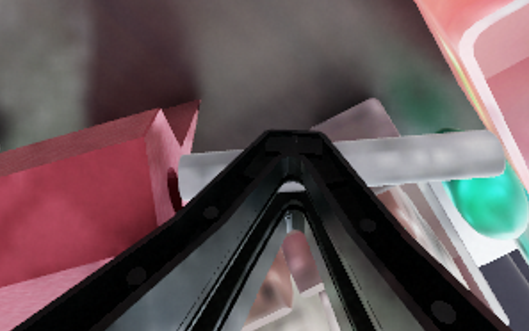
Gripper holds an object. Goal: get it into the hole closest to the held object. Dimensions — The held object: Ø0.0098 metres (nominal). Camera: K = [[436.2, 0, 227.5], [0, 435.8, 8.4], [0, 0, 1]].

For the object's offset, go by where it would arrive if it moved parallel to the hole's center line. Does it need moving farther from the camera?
Yes.
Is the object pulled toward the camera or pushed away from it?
pulled
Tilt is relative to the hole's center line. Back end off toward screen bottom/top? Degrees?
Toward screen bottom, 10.3°
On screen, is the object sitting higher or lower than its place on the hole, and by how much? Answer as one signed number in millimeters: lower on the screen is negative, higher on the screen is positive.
+2.5 mm
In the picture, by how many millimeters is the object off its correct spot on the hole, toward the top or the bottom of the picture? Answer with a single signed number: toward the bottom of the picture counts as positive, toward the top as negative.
-2.5 mm
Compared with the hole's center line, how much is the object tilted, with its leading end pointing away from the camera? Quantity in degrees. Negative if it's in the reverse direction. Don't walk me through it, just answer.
-4.3
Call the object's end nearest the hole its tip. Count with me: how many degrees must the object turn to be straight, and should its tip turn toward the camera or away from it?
4.3 degrees, away from the camera.
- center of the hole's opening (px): [175, 191]
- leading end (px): [181, 177]
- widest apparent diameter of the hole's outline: 52 px
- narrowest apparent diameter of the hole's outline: 12 px
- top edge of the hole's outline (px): [169, 165]
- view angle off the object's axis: 80.9°
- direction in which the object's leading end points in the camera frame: [-1.00, 0.09, 0.03]
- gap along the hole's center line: 2.8 mm
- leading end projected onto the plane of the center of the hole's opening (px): [169, 180]
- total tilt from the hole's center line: 11.1°
